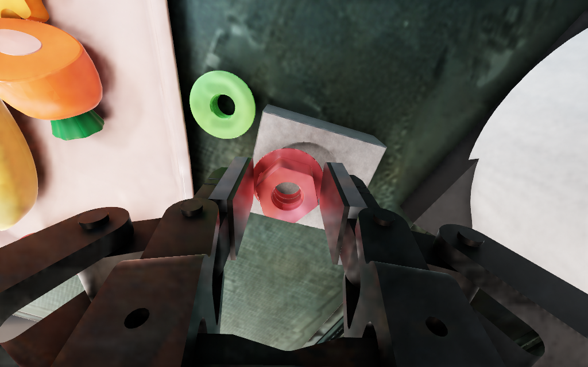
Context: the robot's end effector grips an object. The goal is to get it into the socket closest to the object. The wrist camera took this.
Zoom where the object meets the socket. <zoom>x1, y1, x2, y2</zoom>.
<zoom>210, 70, 380, 240</zoom>
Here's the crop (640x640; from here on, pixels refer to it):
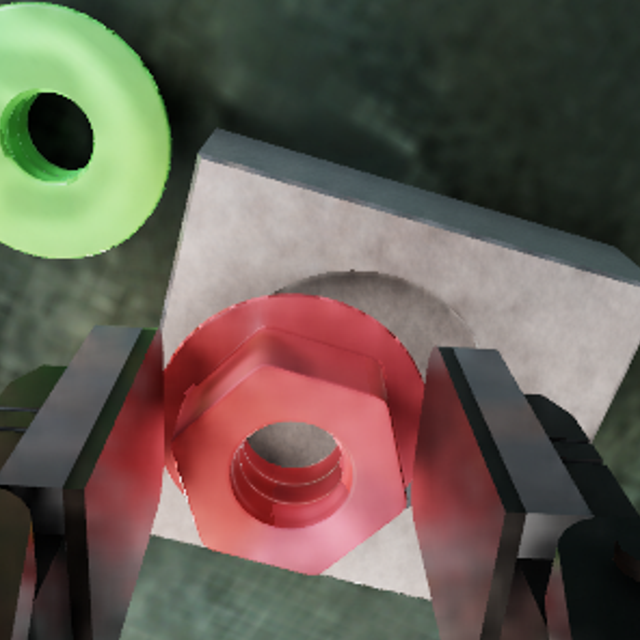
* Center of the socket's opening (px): (350, 404)
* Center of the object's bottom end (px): (292, 424)
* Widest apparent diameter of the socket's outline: 276 px
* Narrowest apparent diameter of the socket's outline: 248 px
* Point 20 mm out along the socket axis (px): (356, 473)
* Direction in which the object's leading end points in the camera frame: [-0.01, -0.43, 0.90]
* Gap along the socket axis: 17.6 mm
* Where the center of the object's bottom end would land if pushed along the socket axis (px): (295, 368)
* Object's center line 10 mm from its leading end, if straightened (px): (290, 464)
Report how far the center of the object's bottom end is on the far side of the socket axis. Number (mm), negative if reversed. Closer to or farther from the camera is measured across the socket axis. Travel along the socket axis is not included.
-5.6
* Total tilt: 1°
